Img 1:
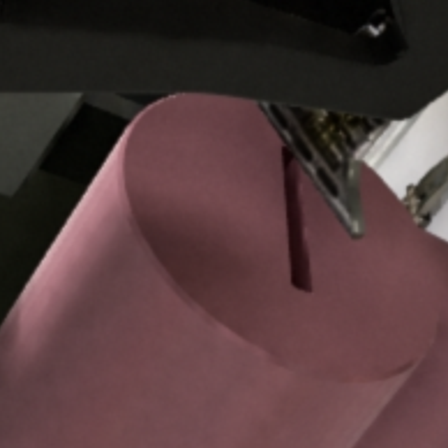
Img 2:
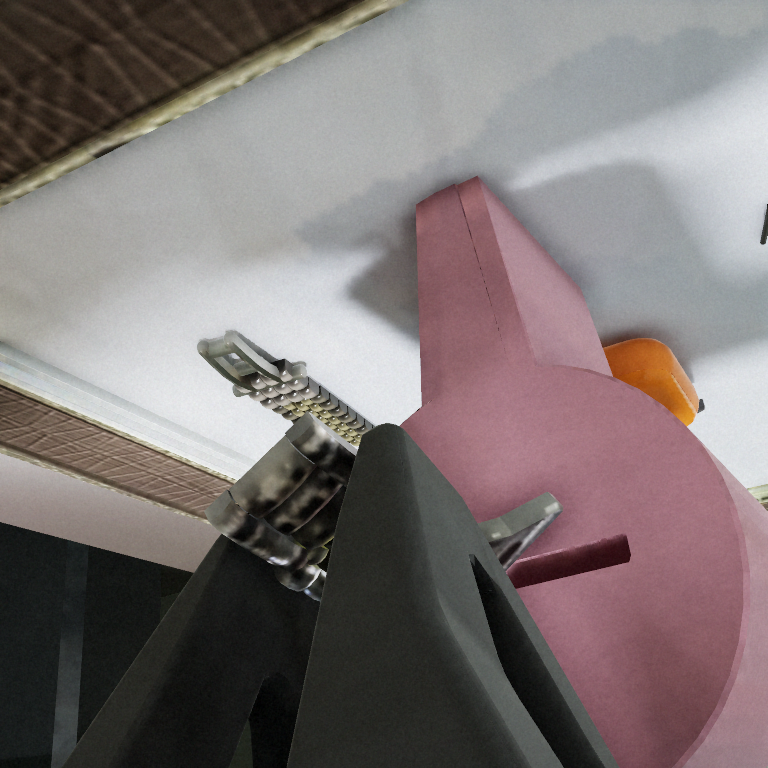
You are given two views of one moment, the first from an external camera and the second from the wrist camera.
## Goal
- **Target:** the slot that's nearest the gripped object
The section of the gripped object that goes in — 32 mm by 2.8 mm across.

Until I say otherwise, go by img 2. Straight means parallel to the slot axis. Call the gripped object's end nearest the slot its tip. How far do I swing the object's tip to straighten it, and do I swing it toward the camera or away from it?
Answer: 8°, away from the camera
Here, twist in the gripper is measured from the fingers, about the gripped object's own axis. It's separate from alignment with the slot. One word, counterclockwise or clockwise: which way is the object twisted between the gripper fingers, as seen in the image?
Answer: counterclockwise
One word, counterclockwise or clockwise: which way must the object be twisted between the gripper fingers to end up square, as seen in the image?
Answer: clockwise
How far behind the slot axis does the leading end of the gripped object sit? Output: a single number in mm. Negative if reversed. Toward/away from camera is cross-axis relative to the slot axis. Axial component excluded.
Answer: 0.4
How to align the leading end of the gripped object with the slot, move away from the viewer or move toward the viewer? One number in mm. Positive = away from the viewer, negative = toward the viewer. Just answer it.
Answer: -0.4
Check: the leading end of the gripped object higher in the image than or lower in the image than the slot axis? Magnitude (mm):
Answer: lower, 3.9 mm
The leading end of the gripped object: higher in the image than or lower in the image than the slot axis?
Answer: lower
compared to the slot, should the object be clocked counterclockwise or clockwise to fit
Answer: clockwise
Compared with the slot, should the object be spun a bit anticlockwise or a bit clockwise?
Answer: clockwise
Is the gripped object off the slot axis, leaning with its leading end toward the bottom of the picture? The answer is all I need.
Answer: yes
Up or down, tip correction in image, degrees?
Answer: Up 4°
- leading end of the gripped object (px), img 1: [299, 161]
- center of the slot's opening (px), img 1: [295, 209]
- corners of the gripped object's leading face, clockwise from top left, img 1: [247, 94], [258, 96], [360, 239], [350, 240]
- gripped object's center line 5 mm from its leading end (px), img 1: [319, 138]
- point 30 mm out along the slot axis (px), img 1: [398, 64]
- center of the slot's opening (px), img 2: [506, 577]
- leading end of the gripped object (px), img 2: [469, 598]
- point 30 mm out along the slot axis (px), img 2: [375, 529]
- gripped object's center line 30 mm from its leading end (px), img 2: [298, 519]
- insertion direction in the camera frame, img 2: [0.55, 0.33, 0.77]
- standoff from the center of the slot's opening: 6.9 mm
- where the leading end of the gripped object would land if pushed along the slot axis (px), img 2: [495, 605]
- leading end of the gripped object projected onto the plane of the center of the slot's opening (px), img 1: [277, 194]
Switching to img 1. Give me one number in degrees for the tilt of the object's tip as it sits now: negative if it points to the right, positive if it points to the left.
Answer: +5°
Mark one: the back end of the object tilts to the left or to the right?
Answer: right
